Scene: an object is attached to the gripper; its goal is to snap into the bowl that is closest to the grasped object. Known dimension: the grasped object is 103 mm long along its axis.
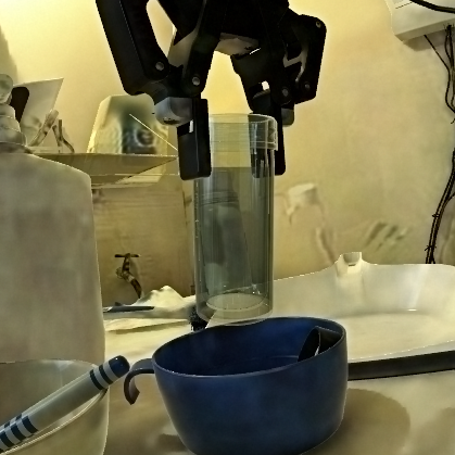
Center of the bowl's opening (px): (247, 340)
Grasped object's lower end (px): (234, 312)
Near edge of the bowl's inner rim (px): (254, 371)
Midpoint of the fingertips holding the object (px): (234, 180)

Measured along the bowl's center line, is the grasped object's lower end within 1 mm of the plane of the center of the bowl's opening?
No
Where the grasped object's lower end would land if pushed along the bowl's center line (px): (239, 339)
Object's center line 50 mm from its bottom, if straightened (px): (222, 221)

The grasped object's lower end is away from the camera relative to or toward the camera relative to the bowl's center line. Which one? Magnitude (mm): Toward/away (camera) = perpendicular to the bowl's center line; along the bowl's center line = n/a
Can't tell exactly from this view: probably between 2.0 mm away and 12.0 mm away. A closer look or another angle would help.

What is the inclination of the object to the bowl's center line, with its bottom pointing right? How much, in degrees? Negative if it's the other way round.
-6.7

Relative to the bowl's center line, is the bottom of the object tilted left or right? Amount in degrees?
Left, 6.7°

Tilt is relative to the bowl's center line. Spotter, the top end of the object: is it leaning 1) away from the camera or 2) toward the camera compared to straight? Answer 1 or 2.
2
